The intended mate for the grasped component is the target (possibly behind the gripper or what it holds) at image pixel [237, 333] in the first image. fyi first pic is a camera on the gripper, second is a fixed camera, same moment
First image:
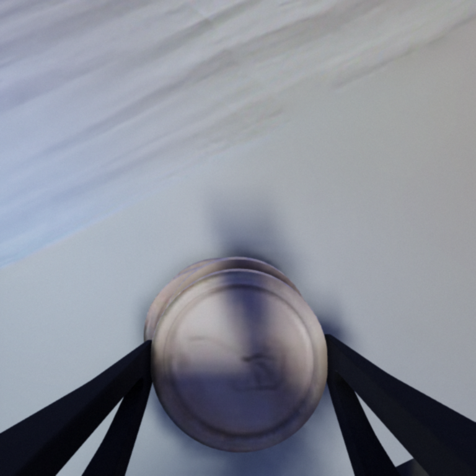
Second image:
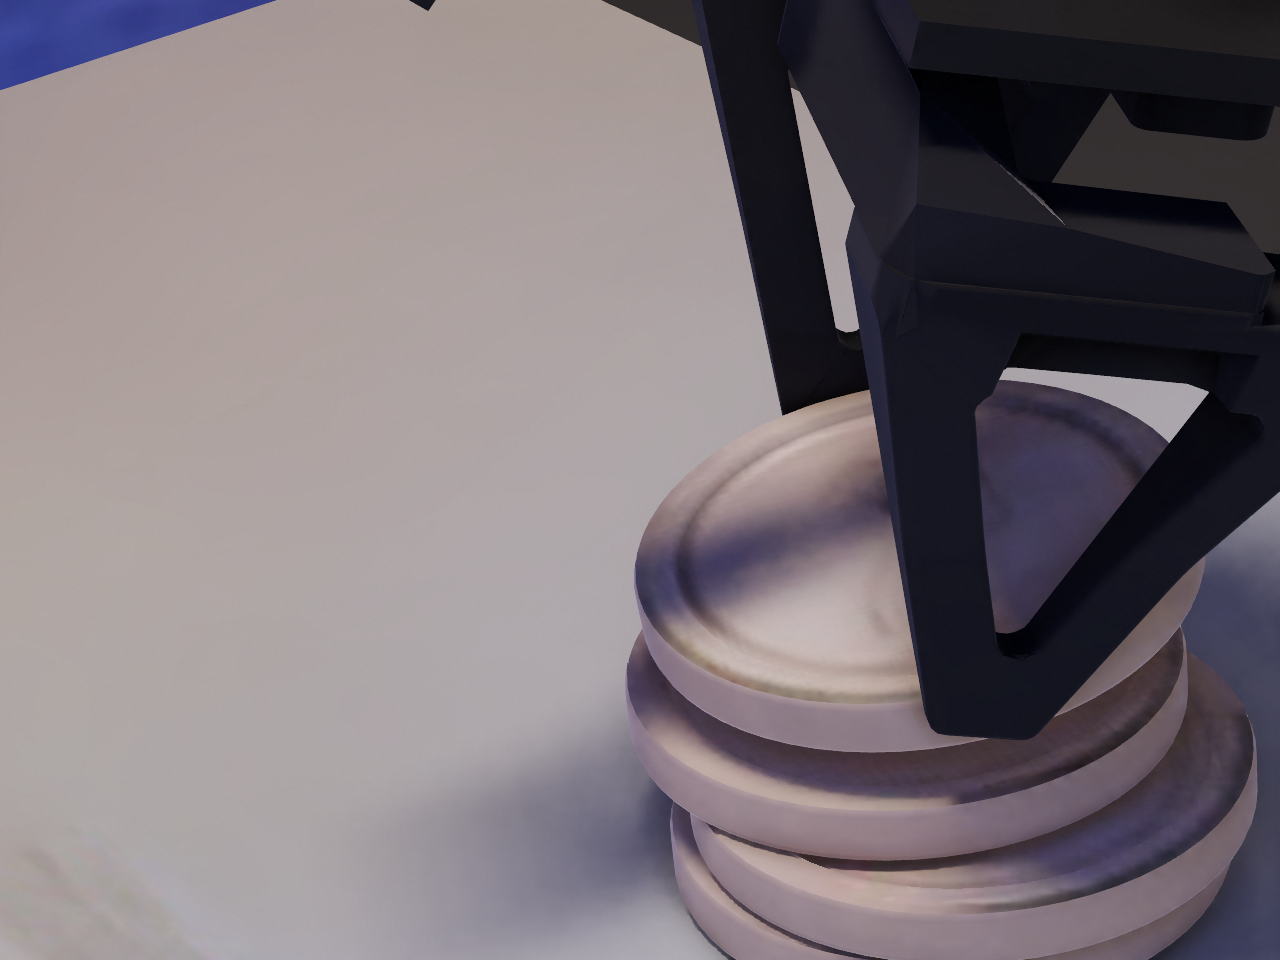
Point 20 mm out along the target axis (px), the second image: [893, 528]
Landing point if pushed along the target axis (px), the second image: [926, 646]
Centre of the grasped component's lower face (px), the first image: [238, 351]

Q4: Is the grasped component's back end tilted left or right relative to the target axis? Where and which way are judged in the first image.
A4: Left

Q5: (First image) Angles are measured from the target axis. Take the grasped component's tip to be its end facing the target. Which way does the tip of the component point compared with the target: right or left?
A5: Right
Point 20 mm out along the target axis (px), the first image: [238, 355]

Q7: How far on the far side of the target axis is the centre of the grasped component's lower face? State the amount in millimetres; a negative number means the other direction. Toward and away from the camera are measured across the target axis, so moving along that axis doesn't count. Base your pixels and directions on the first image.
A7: 3

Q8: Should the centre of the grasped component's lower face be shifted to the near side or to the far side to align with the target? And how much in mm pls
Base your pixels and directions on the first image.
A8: Near side, 3 mm
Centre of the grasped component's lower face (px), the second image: [921, 581]
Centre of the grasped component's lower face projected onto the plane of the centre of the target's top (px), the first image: [237, 340]
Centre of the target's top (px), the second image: [902, 651]
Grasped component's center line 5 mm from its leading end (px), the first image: [238, 356]
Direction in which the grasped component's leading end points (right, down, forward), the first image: [0.02, 0.04, 1.00]

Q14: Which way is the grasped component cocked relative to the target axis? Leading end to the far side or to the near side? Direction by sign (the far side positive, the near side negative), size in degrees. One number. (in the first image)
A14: 5

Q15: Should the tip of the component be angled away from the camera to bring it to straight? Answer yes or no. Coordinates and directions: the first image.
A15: no
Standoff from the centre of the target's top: 11 mm

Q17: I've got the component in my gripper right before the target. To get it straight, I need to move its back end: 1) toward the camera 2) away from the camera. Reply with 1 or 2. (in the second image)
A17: 2
